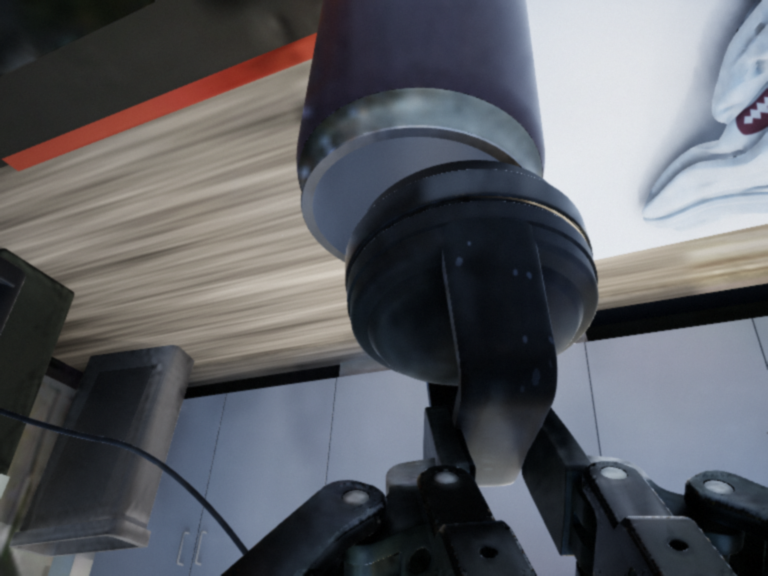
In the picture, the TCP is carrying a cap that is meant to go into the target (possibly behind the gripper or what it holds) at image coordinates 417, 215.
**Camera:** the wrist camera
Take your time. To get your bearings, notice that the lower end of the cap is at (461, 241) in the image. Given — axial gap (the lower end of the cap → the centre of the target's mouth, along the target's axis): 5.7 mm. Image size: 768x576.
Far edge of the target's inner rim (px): (420, 275)

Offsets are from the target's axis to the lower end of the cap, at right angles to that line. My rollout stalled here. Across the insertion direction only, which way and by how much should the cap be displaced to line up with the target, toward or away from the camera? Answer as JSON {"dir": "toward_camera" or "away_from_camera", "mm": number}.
{"dir": "toward_camera", "mm": 6.5}

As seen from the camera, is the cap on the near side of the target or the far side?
far
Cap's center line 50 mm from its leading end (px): (480, 371)
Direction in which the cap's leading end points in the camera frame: [-0.03, -0.79, 0.62]
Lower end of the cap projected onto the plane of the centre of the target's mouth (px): (461, 227)
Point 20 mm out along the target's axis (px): (416, 265)
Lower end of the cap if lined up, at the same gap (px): (417, 229)

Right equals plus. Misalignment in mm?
14.5 mm

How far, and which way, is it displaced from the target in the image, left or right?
14.5 mm right

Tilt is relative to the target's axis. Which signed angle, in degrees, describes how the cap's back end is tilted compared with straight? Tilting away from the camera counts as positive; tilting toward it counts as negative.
-5°

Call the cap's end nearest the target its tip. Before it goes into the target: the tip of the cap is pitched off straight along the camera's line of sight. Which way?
Away from the lens
